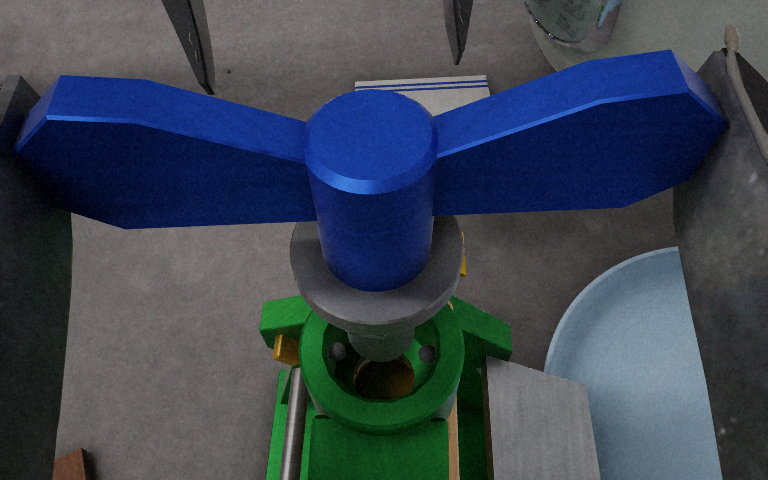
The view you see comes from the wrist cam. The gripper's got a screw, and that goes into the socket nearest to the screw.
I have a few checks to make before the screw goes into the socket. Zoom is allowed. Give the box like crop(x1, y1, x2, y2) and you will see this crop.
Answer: crop(220, 190, 480, 450)
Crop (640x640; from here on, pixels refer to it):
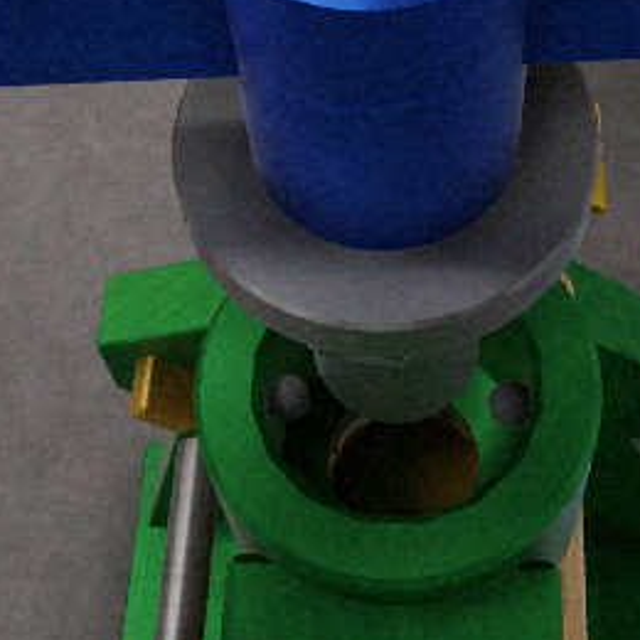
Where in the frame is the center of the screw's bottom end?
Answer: x=397, y=352
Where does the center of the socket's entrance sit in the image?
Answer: x=396, y=379
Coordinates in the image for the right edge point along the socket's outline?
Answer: x=534, y=370
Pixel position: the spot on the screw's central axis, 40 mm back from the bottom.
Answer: x=379, y=29
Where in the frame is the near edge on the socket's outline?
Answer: x=404, y=516
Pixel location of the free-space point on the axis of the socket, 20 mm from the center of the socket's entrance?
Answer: x=387, y=252
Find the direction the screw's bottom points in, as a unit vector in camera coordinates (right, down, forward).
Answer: [0.02, 0.54, 0.84]
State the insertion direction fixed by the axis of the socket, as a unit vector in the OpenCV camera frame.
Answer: [0.02, 0.54, 0.84]
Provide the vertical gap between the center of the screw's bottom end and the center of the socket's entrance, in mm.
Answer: 0 mm
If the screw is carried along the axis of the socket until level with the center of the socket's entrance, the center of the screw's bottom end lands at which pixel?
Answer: x=397, y=354
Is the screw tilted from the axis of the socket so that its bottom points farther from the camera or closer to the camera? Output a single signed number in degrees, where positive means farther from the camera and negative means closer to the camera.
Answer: 0
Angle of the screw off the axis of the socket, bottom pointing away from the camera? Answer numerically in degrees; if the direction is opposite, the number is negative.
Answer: 0
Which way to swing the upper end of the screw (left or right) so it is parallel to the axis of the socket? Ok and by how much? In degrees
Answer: 0 deg
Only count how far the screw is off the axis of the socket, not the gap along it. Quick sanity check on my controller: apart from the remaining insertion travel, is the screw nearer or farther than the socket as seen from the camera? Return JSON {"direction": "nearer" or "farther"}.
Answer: {"direction": "farther"}
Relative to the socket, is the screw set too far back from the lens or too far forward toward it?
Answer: Too far back from the lens, 2 mm.
